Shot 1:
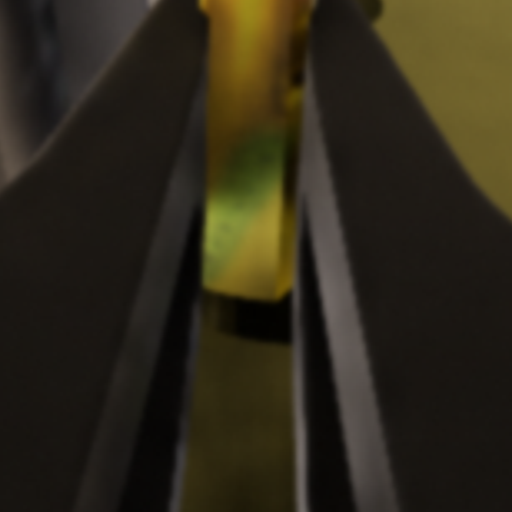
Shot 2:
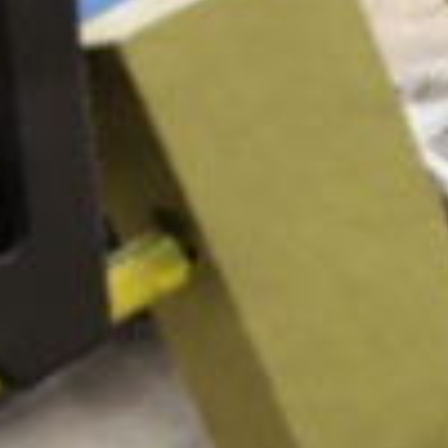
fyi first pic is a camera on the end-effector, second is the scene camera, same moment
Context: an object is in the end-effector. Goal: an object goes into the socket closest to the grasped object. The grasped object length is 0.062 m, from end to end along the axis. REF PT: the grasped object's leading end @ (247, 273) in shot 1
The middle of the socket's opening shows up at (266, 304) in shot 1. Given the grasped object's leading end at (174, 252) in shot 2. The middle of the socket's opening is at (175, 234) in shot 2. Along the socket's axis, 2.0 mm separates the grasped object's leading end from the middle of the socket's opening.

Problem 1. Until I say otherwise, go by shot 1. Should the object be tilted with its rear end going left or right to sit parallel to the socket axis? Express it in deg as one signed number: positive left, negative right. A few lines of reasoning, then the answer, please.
Leading end at (247, 273)
20 mm back along its center line: (254, 101)
If it were straight, that would be at (252, 97)
The difference has a component of 2.4 px right
At about 14.14 px/mm, that's 2.4 / 14.14 = 0.2 mm
Its rear end leans asin(0.2 / 20) = 1° that way, so its leading end points left
Final answer: 1
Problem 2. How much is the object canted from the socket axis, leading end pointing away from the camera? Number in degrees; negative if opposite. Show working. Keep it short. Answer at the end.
If it were straight, the object would be seen about 39° from end-on
It's seen about 38° from end-on
Its rear end leans 39 - 38 = 1° closer to the camera, so its leading end points farther from the camera
Final answer: 1
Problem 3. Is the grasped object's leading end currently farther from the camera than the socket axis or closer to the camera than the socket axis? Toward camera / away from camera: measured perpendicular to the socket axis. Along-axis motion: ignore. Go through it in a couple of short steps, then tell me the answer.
Shot 1: leading end at (247, 273), socket at (266, 304)
Shot 2: leading end at (174, 252), socket at (175, 234)
Let g be the gap along the axis, d the offset away from shot 1's camera, and s the offset to the right in shot 1
s ≈ -1.6 mm
In shot 1 it looks 2.5 mm out along the axis: 0.62 g + 0.79 d + 0.01 s = 2.5
In shot 2 it looks 1.3 mm out along the axis: 0.93 g + 0.05 d + 0.37 s = 1.3
Solving: g = 1.9 mm, d = 1.7 mm
Final answer: Farther
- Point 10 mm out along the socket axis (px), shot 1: (269, 224)
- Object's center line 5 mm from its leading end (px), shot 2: (141, 271)
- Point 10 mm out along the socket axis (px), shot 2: (111, 273)
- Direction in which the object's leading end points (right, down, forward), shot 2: [0.85, -0.47, 0.25]
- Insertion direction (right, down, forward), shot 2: [0.84, -0.48, 0.26]
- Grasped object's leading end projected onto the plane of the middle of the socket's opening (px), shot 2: (186, 245)
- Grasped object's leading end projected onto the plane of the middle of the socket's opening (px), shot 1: (247, 288)
